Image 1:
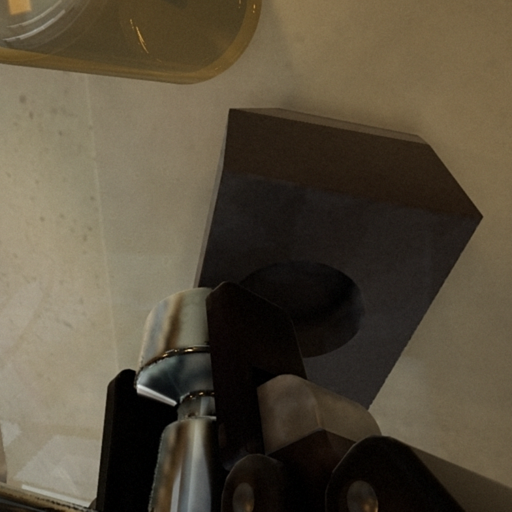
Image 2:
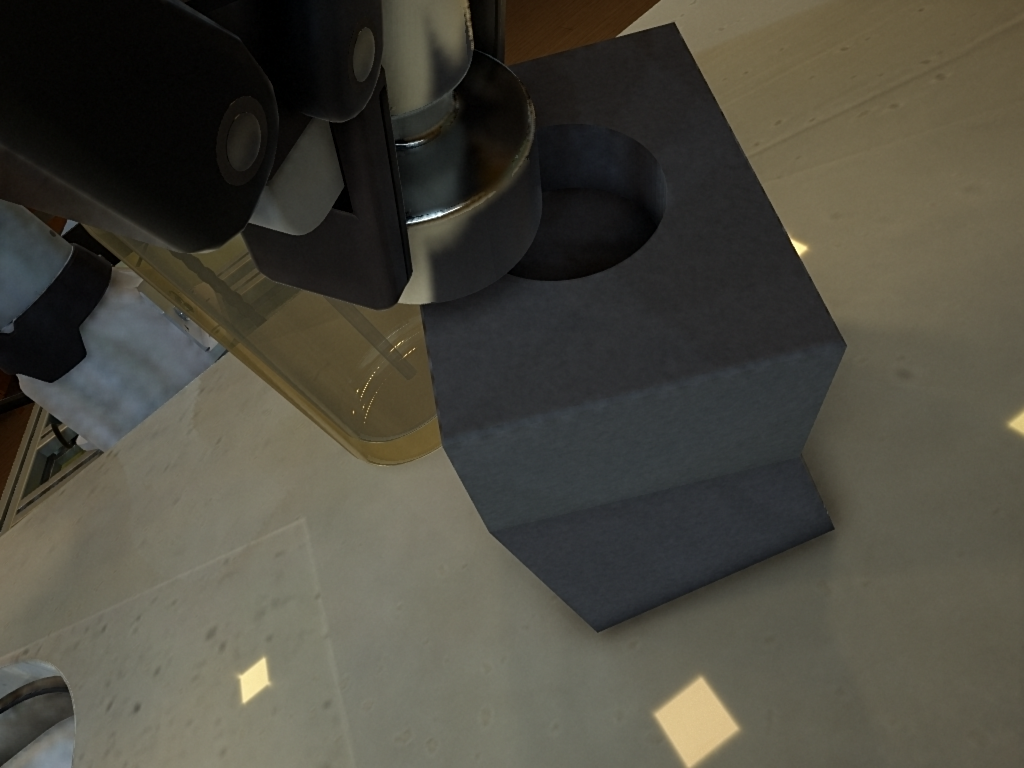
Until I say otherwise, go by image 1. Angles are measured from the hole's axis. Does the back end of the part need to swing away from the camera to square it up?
No

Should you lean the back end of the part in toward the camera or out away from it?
toward

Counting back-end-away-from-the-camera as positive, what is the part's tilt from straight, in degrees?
4 degrees

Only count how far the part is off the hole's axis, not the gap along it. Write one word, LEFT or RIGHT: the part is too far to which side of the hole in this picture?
LEFT

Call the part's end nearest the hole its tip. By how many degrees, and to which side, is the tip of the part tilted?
2° to the left
